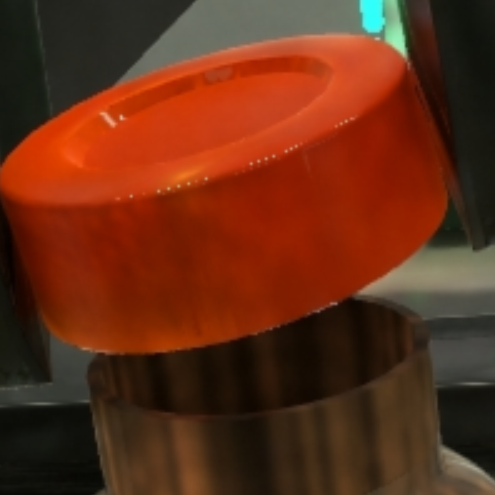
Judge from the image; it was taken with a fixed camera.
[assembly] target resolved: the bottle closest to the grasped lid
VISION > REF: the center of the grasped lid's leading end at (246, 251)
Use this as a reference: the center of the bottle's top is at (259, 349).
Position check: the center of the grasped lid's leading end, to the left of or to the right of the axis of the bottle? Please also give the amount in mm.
0 mm

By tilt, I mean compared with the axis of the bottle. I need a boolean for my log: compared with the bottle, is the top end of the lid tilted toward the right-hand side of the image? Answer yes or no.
no

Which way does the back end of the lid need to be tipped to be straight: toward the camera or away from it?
The back end needs to be tipped away from the camera.

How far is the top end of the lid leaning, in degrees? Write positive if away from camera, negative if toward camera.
-3°
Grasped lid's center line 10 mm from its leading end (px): (218, 165)
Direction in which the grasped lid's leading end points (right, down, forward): [0.25, 0.87, 0.43]
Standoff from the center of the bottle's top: 11 mm
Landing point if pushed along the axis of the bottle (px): (259, 349)
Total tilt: 11 degrees
